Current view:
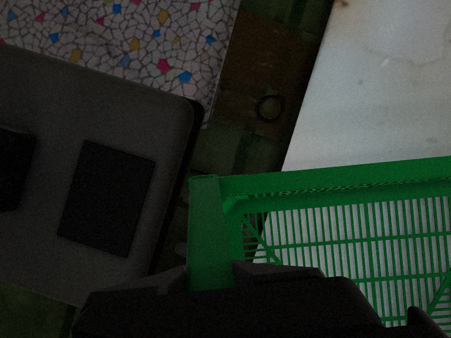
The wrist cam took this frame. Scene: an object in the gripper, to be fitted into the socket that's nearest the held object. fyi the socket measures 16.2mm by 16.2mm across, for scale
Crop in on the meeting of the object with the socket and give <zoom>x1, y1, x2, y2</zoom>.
<zoom>150, 140, 250, 240</zoom>
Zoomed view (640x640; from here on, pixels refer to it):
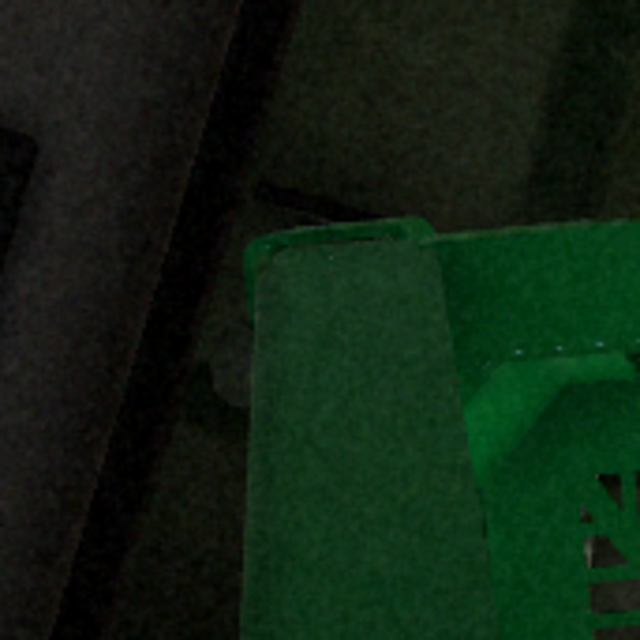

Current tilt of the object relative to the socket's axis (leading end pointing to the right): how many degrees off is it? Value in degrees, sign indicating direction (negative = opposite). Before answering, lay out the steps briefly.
Leading end at (350, 312)
50 mm back along its center line: (359, 473)
If it were straight, that would be at (282, 347)
The difference has a component of 75.0 px to the right
At about 10.84 px/mm, that's 75.0 / 10.84 = 6.9 mm
Its tail end leans asin(6.9 / 50) = 8° that way, so its leading end points to the left
Answer: -8

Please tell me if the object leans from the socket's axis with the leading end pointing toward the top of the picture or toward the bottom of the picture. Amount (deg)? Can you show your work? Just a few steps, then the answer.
Leading end at (350, 312)
50 mm back along its center line: (359, 473)
If it were straight, that would be at (282, 347)
The difference has a component of 127.7 px toward the bottom of the picture
At about 10.97 px/mm, that's 127.7 / 10.97 = 11.6 mm
Its tail end leans asin(11.6 / 50) = 13° that way, so its leading end points toward the top of the picture
Answer: 13° up

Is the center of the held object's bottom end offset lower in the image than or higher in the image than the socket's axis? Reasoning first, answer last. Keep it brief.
Leading end at (350, 312), socket at (334, 315)
Gap along the axis ≈ 4.9 mm
Pushed straight in, it lands at (355, 309)
Its miss has a component of 6.1 px toward the top of the picture
Scale that way ≈ 9.13 px/mm
Offset = 6.1 / 9.13 = 0.7 mm
Answer: higher
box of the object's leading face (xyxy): [272, 236, 427, 386]
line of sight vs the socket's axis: 8°
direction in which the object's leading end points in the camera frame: [-0.06, -0.25, 0.97]
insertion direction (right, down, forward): [0.08, -0.02, 1.00]
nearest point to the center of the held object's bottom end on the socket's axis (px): (328, 318)
